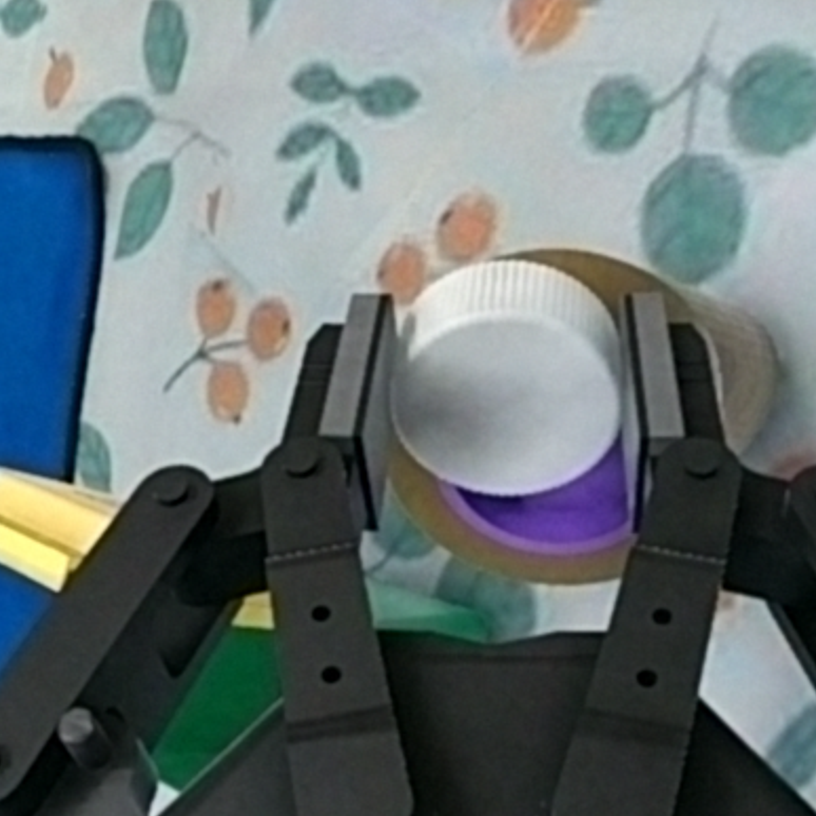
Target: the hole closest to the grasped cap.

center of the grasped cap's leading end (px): [508, 355]
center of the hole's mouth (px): [550, 469]
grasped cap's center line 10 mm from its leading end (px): [507, 388]
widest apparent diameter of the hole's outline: 207 px
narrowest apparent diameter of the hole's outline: 155 px
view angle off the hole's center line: 41°
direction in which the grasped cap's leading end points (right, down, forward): [0.00, -0.53, 0.85]
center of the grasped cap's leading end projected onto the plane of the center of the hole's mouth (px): [510, 348]
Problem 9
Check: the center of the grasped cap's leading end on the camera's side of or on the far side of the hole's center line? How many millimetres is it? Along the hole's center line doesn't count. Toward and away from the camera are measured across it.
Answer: camera's side, 27.5 mm
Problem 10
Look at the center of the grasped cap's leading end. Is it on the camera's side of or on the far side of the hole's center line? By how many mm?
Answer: camera's side, 27.5 mm
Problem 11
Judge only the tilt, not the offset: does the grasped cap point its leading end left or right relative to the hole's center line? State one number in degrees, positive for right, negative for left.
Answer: -6
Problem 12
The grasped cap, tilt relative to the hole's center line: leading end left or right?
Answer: left
